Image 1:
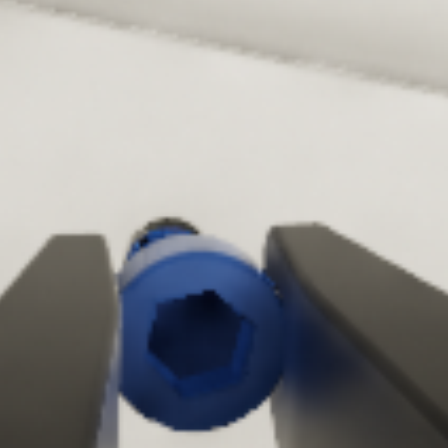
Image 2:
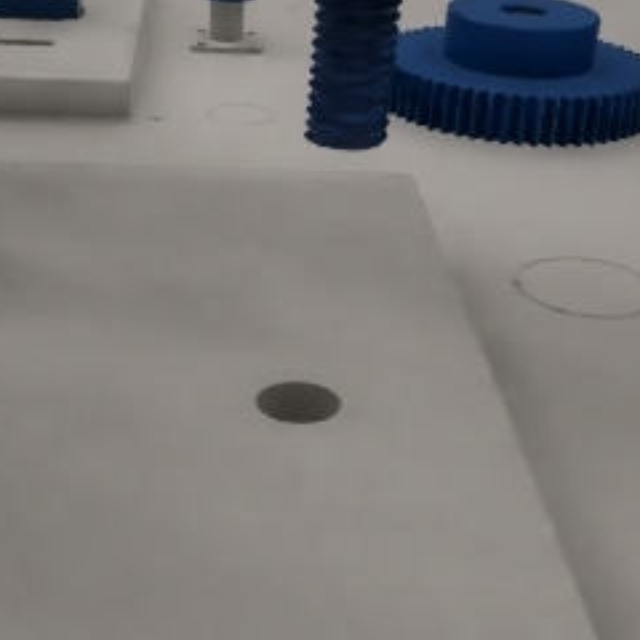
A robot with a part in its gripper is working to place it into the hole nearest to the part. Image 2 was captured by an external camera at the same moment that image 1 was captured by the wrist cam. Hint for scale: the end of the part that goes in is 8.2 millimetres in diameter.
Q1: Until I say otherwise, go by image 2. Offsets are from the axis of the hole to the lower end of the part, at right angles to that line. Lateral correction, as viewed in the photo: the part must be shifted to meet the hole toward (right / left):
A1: Left
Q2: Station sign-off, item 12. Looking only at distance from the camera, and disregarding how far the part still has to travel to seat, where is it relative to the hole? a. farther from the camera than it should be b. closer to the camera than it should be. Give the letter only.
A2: a
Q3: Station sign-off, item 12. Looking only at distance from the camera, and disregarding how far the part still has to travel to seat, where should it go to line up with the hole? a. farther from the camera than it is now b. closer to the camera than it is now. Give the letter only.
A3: b
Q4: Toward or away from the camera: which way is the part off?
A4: Away from the camera
